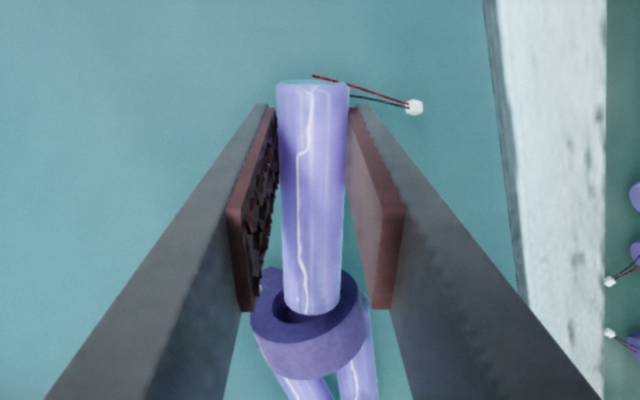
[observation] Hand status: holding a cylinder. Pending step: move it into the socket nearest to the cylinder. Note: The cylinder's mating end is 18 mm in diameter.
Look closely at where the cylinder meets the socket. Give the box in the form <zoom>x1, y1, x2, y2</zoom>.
<zoom>100, 80, 420, 400</zoom>
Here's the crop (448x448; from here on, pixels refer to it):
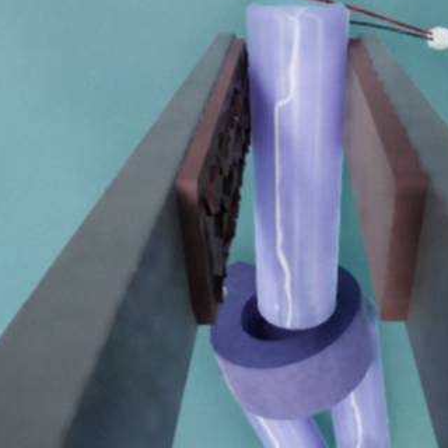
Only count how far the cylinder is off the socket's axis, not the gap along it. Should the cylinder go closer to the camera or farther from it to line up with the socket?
Farther
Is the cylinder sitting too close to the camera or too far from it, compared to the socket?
Too close
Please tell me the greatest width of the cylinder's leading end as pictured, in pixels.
78
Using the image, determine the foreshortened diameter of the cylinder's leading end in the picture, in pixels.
52
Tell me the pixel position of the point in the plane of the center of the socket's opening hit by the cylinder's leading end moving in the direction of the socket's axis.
(301, 321)
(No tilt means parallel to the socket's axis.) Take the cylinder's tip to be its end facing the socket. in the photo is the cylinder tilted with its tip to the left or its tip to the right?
left
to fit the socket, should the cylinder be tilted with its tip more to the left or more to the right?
right
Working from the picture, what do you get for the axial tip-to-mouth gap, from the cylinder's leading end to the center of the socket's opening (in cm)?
0.49
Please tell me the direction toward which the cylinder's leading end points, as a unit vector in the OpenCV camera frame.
[-0.02, 0.92, 0.40]
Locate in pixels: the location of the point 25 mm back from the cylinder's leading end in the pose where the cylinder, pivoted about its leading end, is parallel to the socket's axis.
(267, 214)
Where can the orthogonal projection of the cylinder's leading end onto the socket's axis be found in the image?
(279, 291)
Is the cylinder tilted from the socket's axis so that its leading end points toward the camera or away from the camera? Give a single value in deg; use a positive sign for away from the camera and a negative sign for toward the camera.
3.8
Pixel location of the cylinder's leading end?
(296, 305)
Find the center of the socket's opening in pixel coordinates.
(284, 306)
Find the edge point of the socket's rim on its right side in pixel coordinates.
(327, 290)
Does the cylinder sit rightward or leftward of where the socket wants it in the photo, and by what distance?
Rightward, 2.9 mm
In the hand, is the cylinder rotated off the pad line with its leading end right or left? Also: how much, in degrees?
0.6 deg left
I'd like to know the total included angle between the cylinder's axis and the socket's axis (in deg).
14.9
